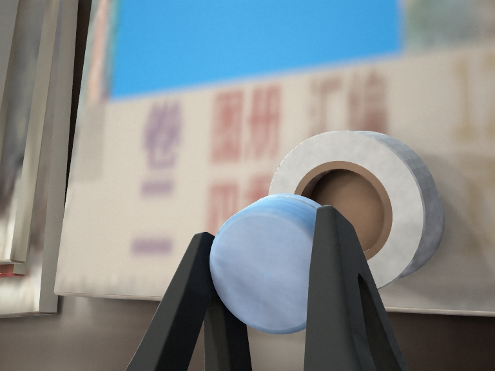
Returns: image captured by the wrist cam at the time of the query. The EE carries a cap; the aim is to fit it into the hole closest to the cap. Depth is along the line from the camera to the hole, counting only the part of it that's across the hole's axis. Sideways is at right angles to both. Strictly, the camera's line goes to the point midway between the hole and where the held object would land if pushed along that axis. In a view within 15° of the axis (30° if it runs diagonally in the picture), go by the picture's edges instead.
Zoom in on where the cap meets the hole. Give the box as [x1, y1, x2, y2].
[210, 91, 490, 371]
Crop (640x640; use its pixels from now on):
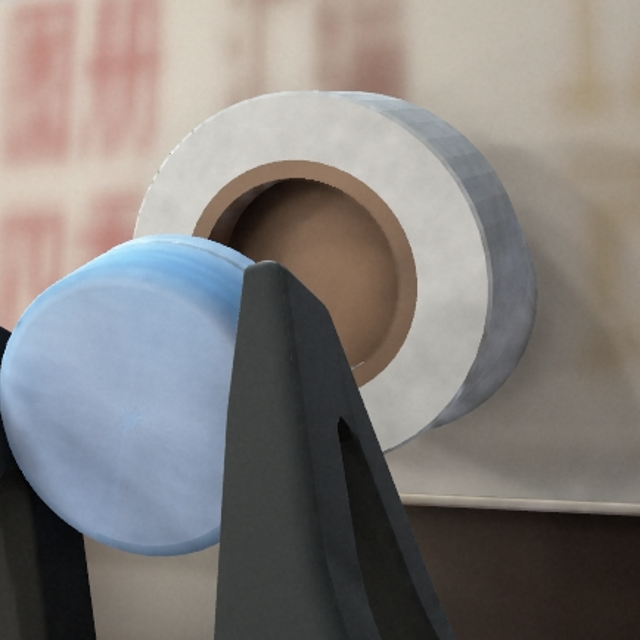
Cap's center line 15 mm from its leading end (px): (131, 416)
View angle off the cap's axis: 28°
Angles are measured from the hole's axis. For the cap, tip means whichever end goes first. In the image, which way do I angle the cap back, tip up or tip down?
Tip down
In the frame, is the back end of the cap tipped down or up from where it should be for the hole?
down
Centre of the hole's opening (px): (295, 280)
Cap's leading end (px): (182, 368)
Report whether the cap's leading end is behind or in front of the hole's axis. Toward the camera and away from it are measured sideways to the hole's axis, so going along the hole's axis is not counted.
In front
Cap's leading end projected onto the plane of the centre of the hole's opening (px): (340, 296)
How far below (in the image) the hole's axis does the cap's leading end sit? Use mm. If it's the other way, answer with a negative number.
5
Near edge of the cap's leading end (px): (304, 317)
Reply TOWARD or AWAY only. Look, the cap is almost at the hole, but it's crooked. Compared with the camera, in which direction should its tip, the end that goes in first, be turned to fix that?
TOWARD
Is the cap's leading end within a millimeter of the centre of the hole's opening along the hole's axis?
No
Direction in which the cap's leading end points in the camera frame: [0.41, -0.20, 0.89]
